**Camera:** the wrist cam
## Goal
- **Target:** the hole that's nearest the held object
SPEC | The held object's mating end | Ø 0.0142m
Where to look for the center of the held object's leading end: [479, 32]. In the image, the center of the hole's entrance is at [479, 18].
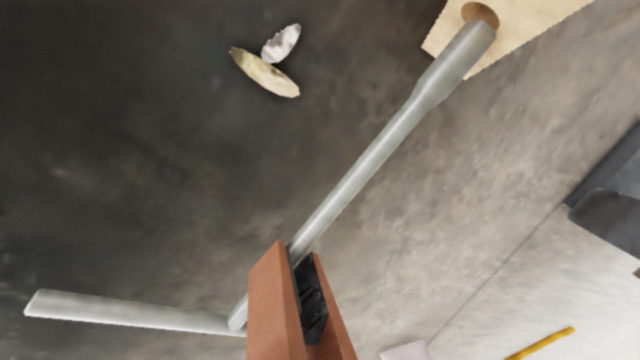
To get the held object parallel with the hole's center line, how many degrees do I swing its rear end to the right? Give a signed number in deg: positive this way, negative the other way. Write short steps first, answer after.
Leading end at [479, 32]
50 mm back along its center line: [397, 128]
If it were straight, that would be at [398, 129]
The difference has a component of 1.5 px to the left
At about 2.19 px/mm, that's 1.5 / 2.19 = 0.7 mm
Its rear end leans asin(0.7 / 50) = 1° that way, so its leading end points to the right
Final answer: +1
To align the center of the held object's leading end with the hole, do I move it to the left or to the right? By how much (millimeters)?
3.6 mm left
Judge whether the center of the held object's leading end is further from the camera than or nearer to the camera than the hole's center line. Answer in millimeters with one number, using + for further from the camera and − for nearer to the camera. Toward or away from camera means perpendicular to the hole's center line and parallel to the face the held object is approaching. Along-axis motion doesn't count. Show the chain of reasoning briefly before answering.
Leading end at [479, 32], hole at [479, 18]
Gap along the axis ≈ 1.6 mm
Pushed straight in, it lands at [482, 28]
Its miss has a component of 6.4 px further from the camera
Scale that way ≈ 1.58 px/mm
Offset = 6.4 / 1.58 = 4.1 mm
Final answer: +4.1
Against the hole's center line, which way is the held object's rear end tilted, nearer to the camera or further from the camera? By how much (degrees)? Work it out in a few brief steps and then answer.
If it were straight, the held object would be seen about 62° from end-on
It's seen about 63° from end-on
Its rear end leans 63 - 62 = 1° further from the camera, so its leading end points nearer to the camera
Final answer: 1 deg further
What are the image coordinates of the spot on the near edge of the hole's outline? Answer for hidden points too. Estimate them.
[488, 6]
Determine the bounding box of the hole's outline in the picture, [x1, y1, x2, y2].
[460, 1, 499, 33]
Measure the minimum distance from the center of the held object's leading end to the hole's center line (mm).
5.4
